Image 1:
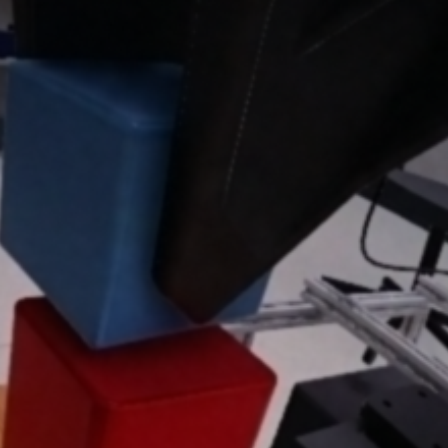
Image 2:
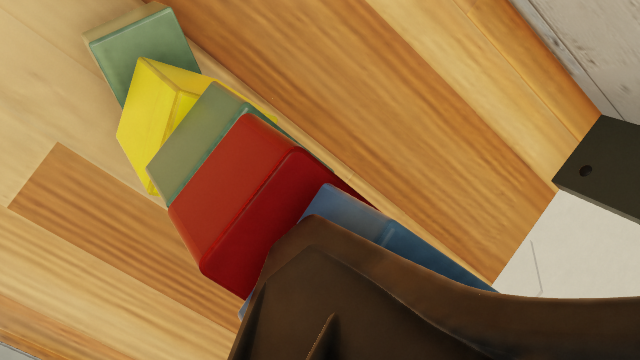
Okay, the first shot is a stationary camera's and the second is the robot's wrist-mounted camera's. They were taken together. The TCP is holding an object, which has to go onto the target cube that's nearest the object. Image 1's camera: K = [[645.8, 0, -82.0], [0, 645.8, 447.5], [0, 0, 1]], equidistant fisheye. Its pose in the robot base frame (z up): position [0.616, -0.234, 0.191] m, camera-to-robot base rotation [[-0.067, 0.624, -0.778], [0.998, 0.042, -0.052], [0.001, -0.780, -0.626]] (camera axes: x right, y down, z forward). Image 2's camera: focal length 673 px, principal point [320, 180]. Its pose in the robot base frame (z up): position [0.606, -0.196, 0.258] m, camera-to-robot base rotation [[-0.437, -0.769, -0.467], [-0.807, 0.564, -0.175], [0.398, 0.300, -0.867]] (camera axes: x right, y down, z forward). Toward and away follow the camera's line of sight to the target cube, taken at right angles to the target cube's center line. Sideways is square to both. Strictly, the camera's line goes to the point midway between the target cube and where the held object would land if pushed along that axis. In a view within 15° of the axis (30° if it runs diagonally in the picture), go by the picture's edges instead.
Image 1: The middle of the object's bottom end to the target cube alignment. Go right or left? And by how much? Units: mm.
4.2 mm right
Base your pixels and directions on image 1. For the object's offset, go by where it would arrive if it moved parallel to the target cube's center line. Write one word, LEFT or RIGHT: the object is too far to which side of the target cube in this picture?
LEFT
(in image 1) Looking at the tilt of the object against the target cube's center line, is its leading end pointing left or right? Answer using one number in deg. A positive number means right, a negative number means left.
-2
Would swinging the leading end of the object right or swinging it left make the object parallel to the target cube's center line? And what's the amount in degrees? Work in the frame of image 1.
2 degrees right
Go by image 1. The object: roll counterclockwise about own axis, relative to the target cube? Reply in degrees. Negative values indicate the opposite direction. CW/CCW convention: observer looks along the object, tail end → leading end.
+4
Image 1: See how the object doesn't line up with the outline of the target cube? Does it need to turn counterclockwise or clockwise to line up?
clockwise
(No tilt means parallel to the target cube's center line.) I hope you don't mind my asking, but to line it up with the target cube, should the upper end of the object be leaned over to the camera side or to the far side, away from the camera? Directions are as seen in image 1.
Far side
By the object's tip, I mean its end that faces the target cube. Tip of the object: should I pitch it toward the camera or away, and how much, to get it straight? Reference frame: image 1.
Toward, 8°
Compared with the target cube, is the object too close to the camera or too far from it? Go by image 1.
Too far
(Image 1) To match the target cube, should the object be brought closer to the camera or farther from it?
Closer
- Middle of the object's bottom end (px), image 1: [125, 278]
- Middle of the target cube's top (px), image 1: [145, 333]
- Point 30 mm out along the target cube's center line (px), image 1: [181, 118]
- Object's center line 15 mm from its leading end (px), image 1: [143, 184]
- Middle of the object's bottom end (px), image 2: [338, 283]
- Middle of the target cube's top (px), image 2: [302, 246]
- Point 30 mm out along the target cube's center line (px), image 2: [377, 323]
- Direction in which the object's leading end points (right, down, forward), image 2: [-0.33, -0.19, 0.92]
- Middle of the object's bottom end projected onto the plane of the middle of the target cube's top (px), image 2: [329, 273]
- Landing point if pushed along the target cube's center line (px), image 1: [121, 305]
